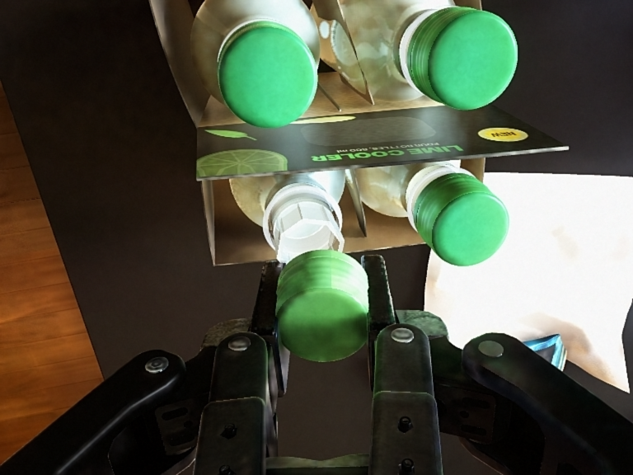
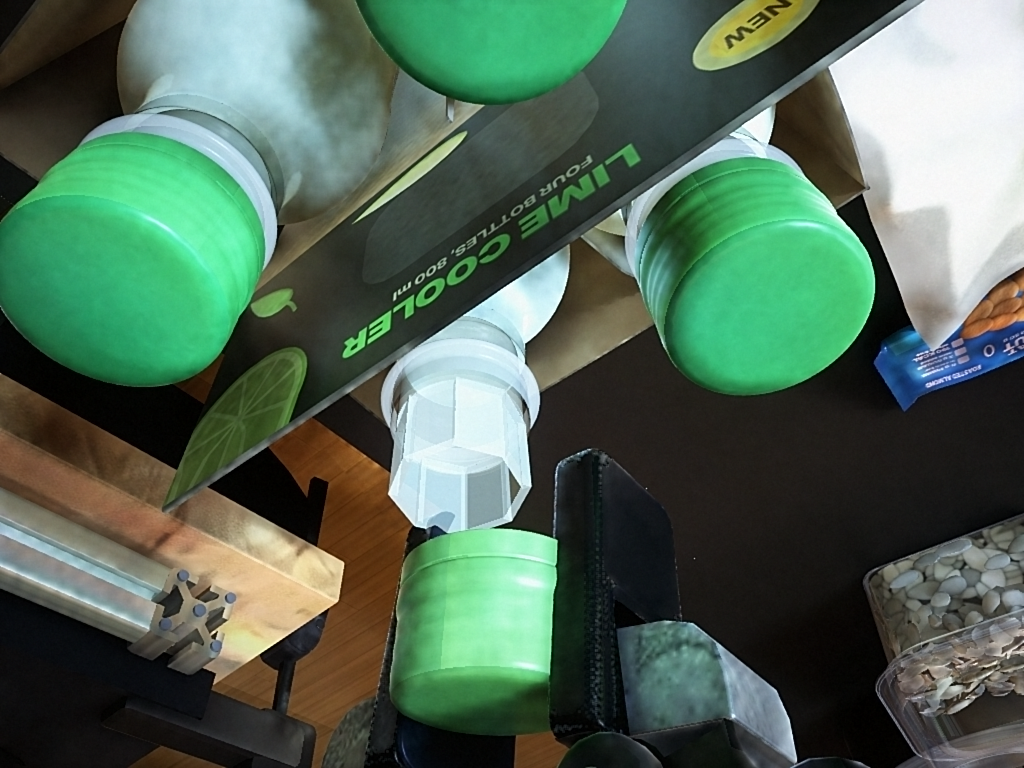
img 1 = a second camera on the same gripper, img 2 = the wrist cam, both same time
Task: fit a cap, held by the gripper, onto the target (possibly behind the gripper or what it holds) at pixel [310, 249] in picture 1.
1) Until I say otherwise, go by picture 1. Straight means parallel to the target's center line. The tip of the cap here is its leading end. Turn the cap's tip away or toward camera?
away
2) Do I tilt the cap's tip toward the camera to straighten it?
No.
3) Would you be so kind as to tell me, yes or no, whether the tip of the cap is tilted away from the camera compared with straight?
No
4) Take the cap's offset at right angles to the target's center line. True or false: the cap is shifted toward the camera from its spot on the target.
False
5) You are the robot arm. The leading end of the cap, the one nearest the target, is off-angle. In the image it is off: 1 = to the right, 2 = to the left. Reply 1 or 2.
1
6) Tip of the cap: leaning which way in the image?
Right
